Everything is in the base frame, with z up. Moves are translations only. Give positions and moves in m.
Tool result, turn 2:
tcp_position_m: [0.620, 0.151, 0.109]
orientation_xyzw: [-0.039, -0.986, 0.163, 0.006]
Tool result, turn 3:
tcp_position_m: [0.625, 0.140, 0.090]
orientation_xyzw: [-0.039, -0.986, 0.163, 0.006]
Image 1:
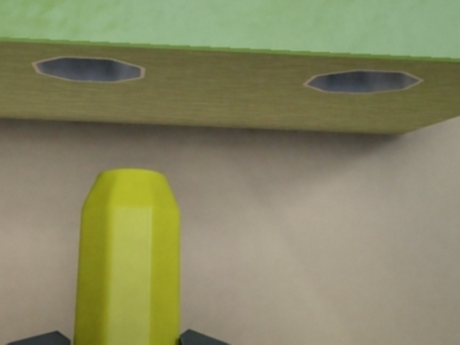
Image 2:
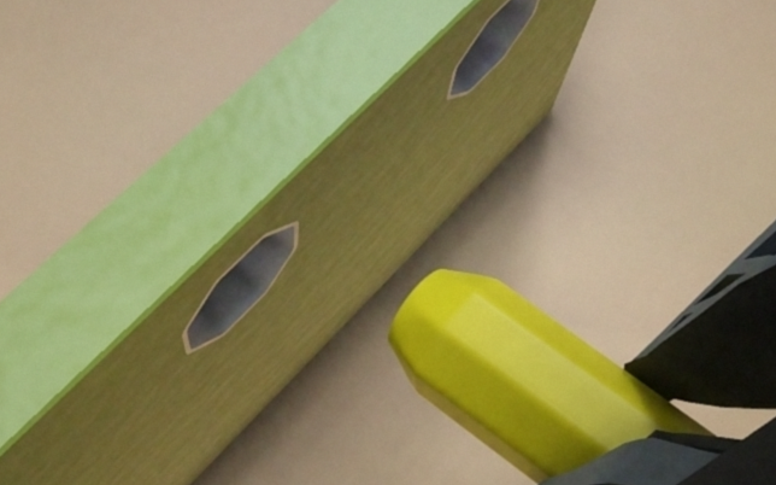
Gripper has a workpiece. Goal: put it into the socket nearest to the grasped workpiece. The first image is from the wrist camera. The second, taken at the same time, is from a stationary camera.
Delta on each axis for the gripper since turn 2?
[0.005, -0.011, -0.019]

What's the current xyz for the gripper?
[0.625, 0.140, 0.090]
